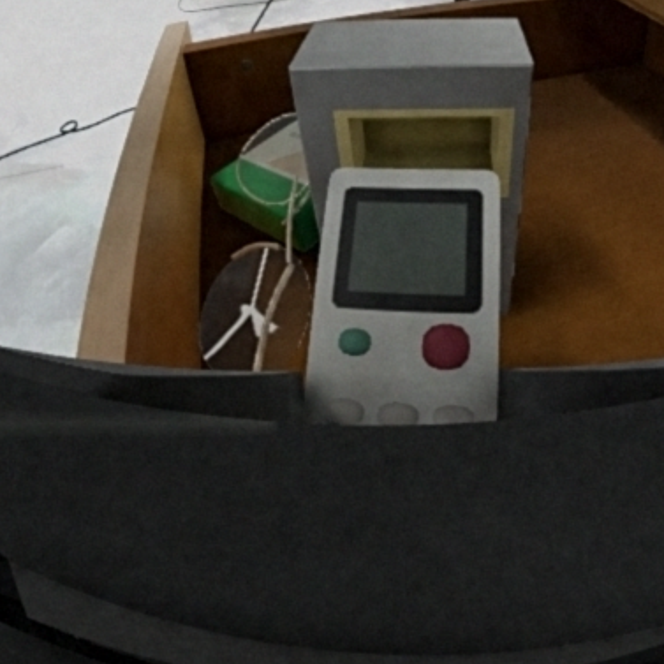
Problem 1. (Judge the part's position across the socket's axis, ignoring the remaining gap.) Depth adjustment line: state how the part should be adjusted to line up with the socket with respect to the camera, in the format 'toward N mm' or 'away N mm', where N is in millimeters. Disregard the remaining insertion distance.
away 7.9 mm
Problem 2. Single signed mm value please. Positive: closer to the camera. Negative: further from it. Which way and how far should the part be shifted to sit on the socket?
-7.9
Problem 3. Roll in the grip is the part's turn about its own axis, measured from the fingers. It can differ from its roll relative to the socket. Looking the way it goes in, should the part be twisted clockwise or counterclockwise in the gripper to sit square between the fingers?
It should be twisted clockwise in the gripper.
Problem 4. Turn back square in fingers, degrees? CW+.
+7°
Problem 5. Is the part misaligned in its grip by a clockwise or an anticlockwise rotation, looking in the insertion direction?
Anticlockwise
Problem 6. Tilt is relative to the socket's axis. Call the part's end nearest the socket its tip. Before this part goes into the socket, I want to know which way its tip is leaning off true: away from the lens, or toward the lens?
Toward the lens
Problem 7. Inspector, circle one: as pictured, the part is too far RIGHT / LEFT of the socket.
Left
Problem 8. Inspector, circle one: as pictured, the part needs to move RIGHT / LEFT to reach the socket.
Right
